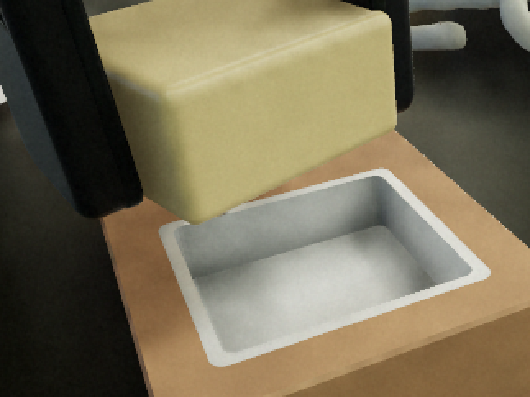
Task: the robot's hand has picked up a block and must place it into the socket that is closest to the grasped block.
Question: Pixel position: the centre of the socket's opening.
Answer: (315, 249)
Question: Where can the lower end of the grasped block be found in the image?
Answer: (234, 141)
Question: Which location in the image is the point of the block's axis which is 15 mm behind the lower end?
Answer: (213, 29)
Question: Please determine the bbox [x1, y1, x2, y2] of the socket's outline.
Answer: [171, 173, 476, 356]
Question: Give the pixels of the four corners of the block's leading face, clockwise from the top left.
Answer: (64, 152), (262, 78), (402, 131), (194, 233)
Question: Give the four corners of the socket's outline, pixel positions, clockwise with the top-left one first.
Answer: (171, 228), (379, 173), (476, 272), (225, 356)
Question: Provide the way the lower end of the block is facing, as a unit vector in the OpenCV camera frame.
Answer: [0.03, 0.83, 0.55]
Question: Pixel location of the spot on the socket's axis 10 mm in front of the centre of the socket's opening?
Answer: (306, 186)
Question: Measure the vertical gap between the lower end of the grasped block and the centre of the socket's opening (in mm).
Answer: 15.3 mm
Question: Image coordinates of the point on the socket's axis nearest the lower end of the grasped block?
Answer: (301, 149)
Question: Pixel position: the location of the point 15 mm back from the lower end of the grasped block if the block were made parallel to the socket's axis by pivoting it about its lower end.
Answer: (213, 28)
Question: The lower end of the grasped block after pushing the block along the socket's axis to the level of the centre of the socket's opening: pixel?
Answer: (253, 239)
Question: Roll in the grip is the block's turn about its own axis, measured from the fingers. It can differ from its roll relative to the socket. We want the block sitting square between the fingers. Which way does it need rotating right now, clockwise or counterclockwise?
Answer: It needs rotating clockwise, by 10°.
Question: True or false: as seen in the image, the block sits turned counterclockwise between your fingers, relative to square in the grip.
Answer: True
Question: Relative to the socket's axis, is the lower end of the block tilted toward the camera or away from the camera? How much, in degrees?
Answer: 0°
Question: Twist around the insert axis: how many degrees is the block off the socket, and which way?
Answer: 21°, counterclockwise
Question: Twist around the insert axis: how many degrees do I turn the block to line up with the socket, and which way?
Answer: 21°, clockwise
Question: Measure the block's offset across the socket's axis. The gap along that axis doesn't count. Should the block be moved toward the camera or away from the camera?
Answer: toward the camera
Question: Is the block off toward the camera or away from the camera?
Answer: away from the camera
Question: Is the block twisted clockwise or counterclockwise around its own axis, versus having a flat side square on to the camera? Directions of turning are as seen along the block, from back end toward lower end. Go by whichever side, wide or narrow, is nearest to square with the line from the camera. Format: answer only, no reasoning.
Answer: counterclockwise
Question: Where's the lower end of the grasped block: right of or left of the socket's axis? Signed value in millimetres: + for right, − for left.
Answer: -8.2
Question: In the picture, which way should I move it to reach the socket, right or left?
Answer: right
